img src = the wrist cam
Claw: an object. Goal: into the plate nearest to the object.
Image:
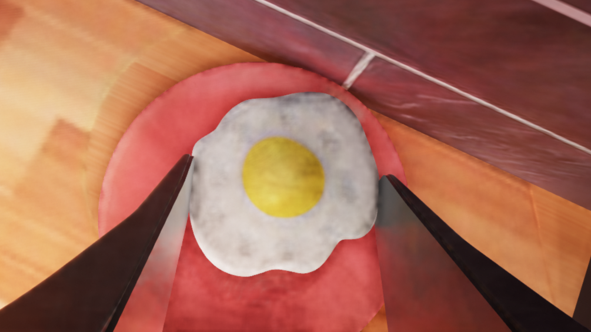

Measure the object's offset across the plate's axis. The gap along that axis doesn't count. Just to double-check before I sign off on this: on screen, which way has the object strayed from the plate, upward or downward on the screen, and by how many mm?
Upward, 9 mm
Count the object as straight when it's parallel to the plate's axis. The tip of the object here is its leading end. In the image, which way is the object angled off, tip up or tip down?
Tip down
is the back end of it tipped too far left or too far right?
right
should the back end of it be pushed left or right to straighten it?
left
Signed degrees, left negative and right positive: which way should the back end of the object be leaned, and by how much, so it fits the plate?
-3°
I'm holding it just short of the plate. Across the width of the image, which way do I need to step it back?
To the left.
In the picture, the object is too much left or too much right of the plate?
Too much right
